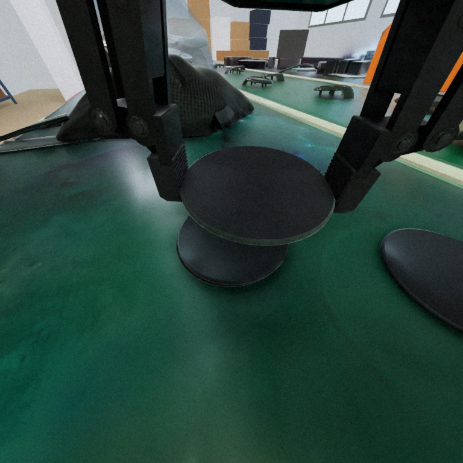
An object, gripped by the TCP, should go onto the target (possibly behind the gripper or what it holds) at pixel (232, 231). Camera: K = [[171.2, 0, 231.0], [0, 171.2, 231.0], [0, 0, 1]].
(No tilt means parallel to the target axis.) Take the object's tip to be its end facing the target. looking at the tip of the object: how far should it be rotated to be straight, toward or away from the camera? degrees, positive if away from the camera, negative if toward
-5.2°
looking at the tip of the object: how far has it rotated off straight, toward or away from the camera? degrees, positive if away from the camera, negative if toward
+5.2°
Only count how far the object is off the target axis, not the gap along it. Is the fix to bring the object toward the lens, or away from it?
Away from the lens, 2.0 mm.
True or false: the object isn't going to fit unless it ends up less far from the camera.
False
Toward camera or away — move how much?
2.0 mm away from the camera.
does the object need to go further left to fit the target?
yes
